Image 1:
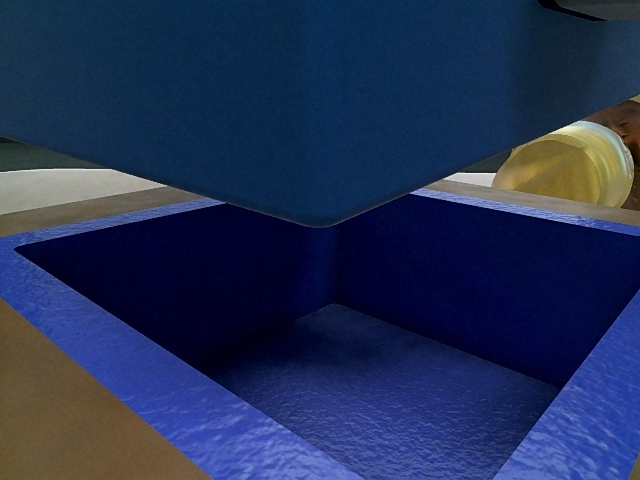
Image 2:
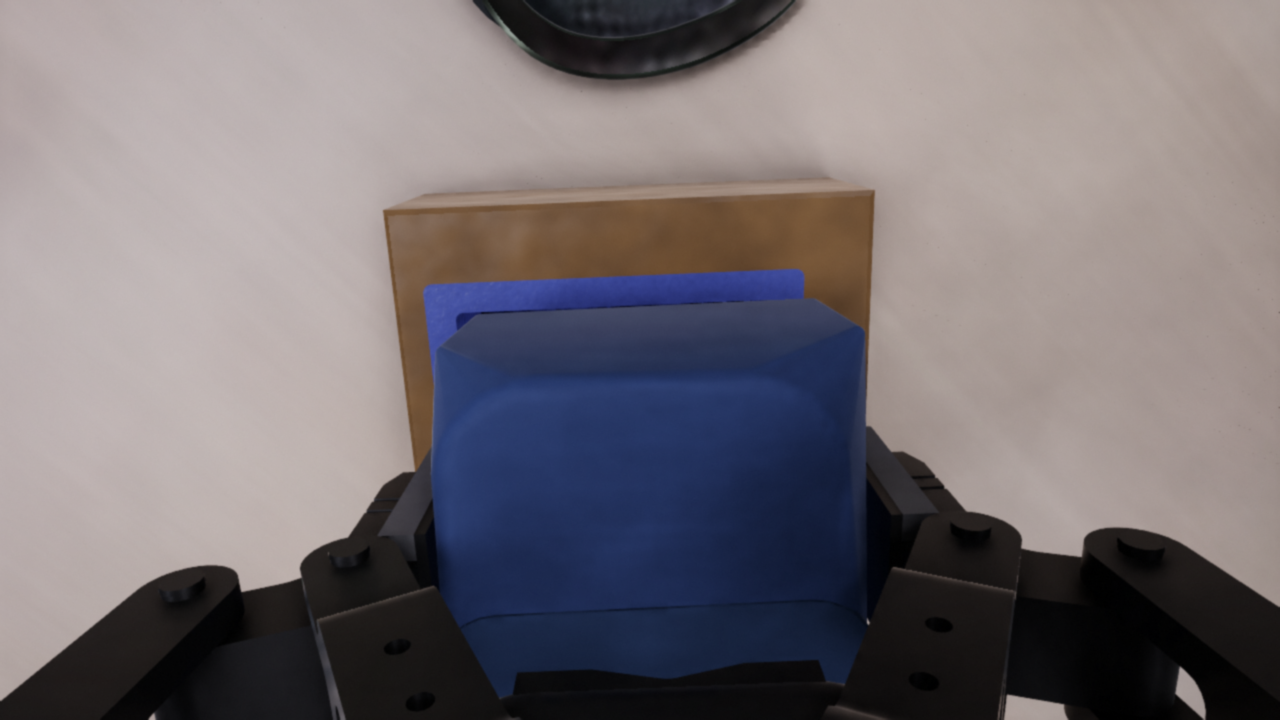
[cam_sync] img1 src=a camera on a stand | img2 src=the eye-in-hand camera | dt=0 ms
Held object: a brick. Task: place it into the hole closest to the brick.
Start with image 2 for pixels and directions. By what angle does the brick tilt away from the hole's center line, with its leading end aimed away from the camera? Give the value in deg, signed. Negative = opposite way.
4
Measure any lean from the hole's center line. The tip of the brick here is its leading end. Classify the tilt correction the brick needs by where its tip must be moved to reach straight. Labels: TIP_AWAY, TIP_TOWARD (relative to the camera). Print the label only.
TIP_TOWARD
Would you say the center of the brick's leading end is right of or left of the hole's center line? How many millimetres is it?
Right, 6.2 mm
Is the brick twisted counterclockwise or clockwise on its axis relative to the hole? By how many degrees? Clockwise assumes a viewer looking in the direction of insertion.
0°
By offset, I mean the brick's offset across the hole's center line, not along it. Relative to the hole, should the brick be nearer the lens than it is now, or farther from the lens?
Farther
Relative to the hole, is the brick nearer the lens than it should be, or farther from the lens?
Nearer
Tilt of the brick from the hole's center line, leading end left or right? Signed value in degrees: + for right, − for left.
1
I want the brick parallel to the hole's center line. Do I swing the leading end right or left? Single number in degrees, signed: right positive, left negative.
-1
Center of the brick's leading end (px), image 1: (305, 108)
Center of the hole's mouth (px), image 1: (356, 245)
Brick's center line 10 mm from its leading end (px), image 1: (302, 25)
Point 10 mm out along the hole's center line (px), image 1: (359, 175)
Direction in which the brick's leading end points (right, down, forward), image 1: [0.03, 0.93, 0.37]
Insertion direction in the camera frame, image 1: [-0.01, 0.95, 0.32]
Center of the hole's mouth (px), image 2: (622, 457)
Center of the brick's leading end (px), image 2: (653, 473)
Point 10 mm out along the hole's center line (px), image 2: (623, 476)
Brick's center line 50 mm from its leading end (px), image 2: (663, 598)
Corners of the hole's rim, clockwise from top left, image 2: (455, 313), (773, 299), (771, 586), (484, 600)
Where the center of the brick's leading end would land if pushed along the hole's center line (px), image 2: (649, 438)
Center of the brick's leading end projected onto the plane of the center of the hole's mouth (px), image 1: (304, 242)
